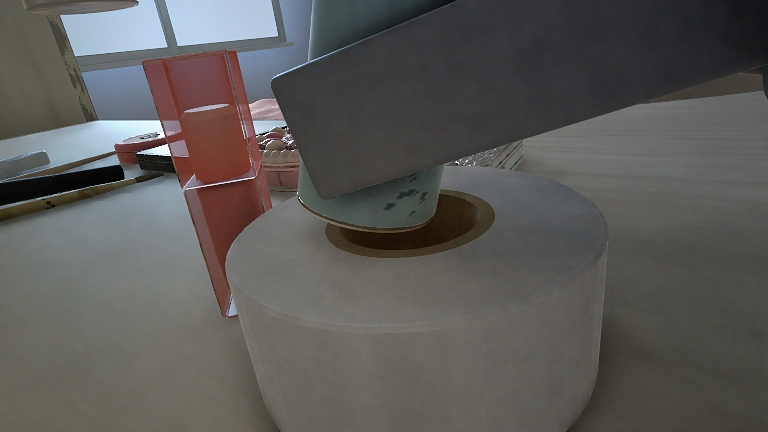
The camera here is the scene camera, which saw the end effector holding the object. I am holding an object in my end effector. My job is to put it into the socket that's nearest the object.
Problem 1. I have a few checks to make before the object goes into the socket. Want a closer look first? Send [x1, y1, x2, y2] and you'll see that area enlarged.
[170, 0, 580, 410]
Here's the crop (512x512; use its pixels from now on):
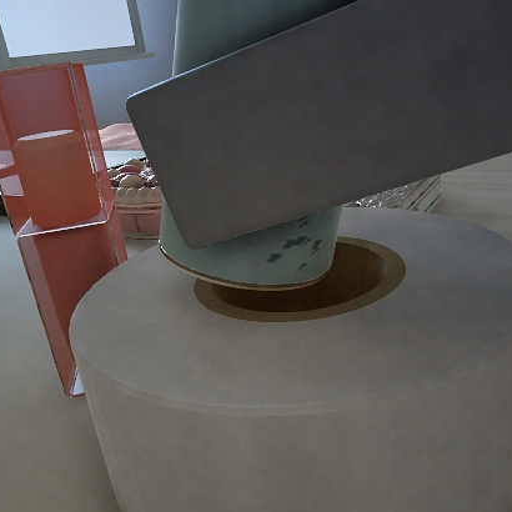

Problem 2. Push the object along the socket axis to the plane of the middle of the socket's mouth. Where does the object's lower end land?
(248, 276)

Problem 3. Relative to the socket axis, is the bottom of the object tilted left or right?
left

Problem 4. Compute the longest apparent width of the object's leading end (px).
174 px

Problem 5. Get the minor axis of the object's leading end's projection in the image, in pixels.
62 px

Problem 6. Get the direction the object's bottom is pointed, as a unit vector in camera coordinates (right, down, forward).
[-0.15, 0.92, 0.37]

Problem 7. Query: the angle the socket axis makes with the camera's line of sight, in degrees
67 deg

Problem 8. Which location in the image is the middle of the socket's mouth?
(297, 271)

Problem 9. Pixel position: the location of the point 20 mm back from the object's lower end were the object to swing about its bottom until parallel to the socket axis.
(229, 150)

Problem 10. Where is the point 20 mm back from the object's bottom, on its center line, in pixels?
(260, 151)

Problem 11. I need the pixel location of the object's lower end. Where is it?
(245, 256)

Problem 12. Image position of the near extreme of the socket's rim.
(307, 310)

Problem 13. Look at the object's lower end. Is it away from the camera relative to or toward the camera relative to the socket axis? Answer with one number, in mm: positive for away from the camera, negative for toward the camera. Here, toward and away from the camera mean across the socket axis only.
1
